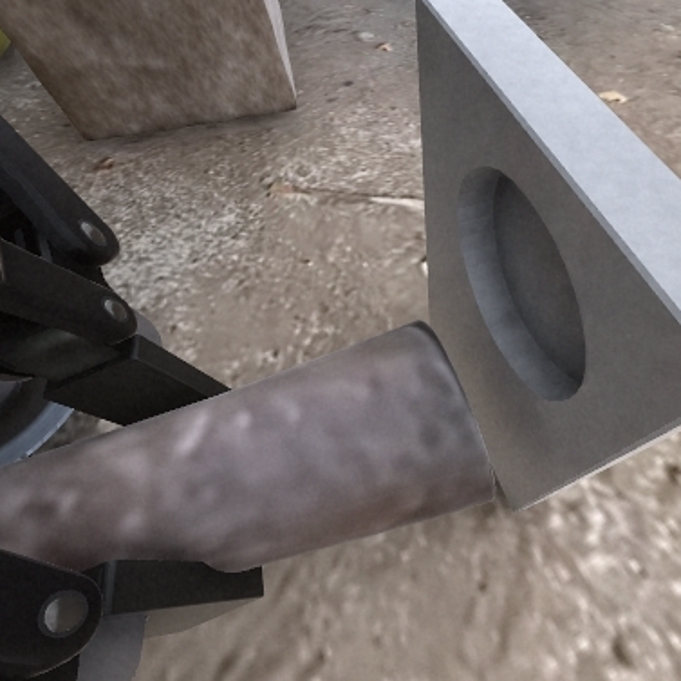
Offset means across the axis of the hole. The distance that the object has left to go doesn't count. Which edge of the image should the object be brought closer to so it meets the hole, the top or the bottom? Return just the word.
top
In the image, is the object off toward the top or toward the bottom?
Bottom
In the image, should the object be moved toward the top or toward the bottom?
Top
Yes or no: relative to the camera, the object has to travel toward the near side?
Yes
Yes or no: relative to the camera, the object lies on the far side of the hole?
Yes
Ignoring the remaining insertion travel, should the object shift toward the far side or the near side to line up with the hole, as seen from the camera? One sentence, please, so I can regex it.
It should shift toward the near side.
